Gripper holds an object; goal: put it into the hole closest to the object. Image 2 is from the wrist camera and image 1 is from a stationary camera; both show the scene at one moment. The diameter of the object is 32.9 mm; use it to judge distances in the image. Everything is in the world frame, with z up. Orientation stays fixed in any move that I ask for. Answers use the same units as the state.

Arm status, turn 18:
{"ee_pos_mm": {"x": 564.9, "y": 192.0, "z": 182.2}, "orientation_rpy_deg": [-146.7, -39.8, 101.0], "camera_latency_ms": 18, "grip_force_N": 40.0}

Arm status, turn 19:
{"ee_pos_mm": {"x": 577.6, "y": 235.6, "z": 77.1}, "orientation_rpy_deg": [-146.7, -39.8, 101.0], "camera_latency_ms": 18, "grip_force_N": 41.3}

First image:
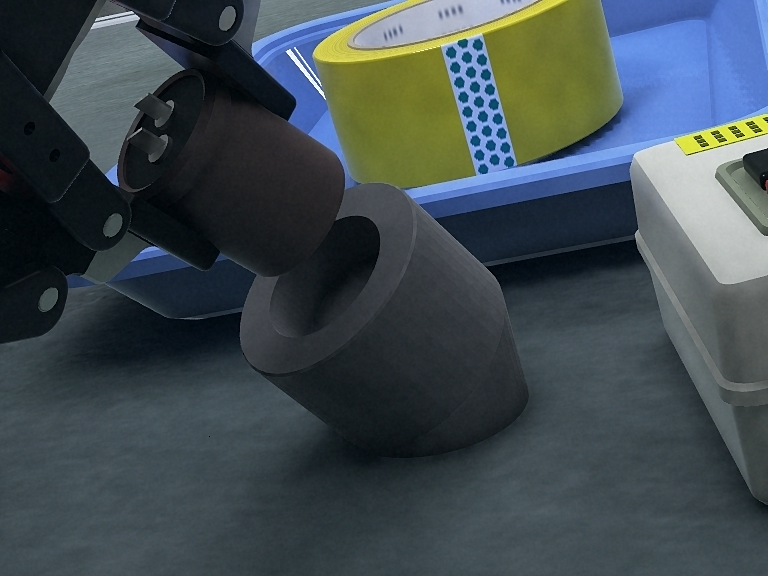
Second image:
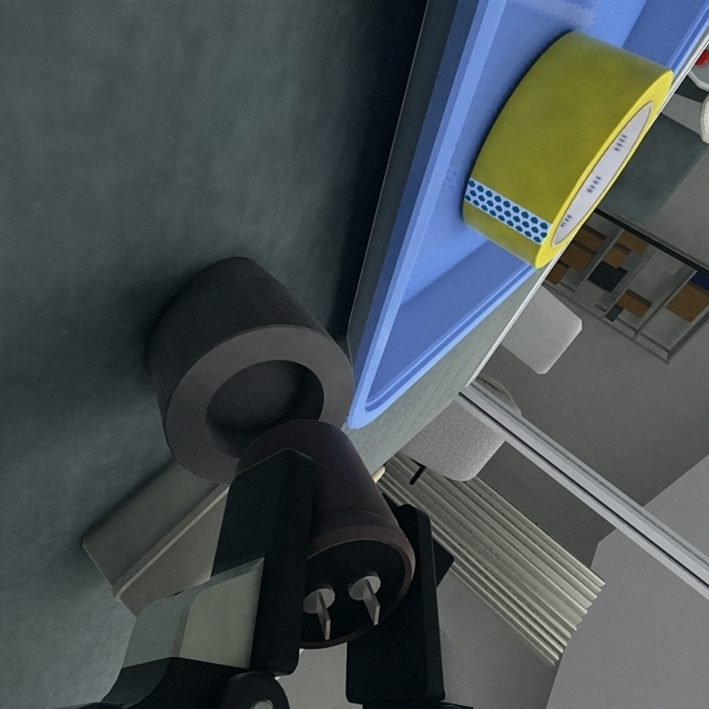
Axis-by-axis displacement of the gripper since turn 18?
{"x": 12.7, "y": 43.6, "z": -105.1}

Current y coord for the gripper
235.6 mm
